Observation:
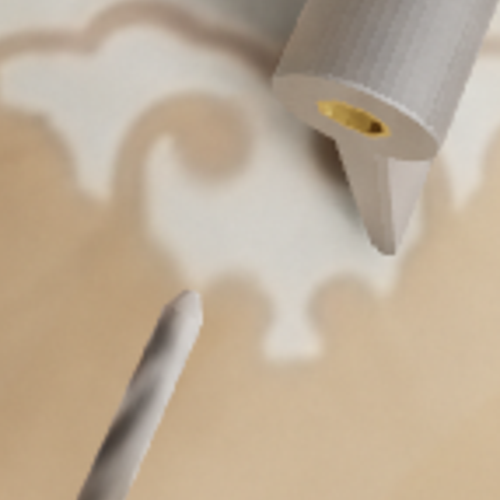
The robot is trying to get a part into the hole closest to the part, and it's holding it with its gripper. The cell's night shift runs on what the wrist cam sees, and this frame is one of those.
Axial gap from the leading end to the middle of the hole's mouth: 0.029 m
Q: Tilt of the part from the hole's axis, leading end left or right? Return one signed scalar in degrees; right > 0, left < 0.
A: 0
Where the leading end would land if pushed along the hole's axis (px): (281, 92)
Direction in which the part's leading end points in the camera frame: [0.42, -0.86, 0.28]
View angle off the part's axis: 85°
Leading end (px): (193, 291)
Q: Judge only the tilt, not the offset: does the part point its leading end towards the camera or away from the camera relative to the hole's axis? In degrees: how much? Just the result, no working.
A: Towards, 3°
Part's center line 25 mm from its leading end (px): (106, 486)
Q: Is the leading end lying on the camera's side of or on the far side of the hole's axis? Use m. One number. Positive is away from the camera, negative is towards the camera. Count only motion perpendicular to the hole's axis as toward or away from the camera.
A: 0.002
